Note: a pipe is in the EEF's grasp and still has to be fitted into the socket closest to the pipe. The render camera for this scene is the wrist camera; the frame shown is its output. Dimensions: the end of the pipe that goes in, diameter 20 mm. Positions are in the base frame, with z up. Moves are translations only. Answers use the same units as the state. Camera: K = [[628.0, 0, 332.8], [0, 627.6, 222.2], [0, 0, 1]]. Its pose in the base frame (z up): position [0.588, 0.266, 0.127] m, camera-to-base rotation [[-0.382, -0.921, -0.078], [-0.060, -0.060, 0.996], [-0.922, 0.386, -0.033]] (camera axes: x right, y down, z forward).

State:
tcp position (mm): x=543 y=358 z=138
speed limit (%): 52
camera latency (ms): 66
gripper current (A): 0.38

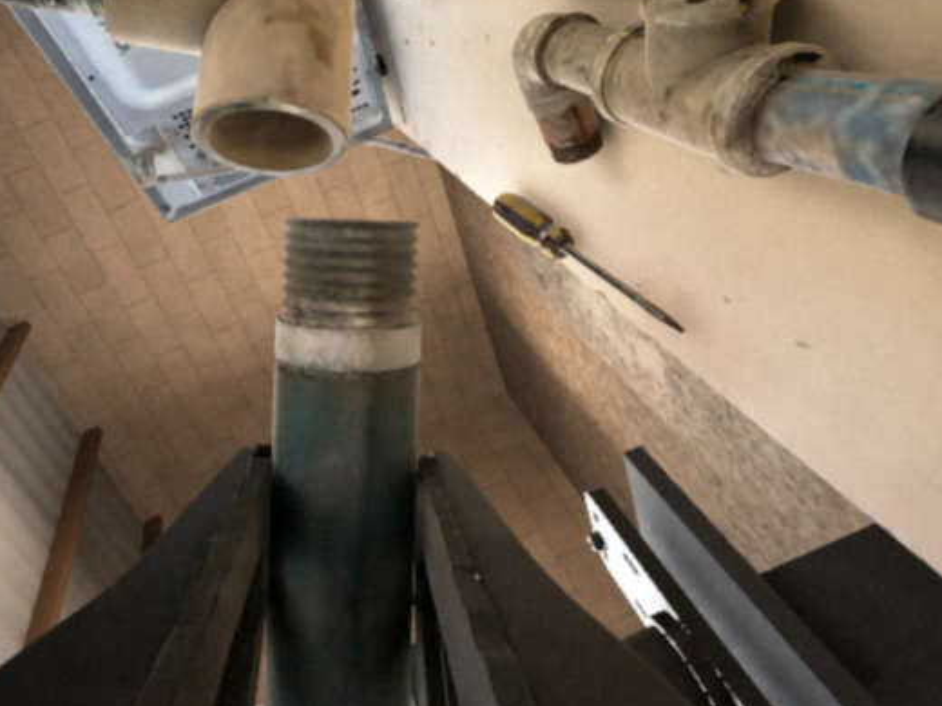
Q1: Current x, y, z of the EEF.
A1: x=543 y=358 z=138
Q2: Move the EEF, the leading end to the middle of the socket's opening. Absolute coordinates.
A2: x=559 y=376 z=145
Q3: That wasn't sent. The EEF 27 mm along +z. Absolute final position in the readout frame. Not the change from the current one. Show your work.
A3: Now at x=543 y=358 z=138
Move by x=0 y=0 z=27
x: 543 + 0 = 543
y: 358 + 0 = 358
z: 138 + 27 = 165
=> x=543 y=358 z=165
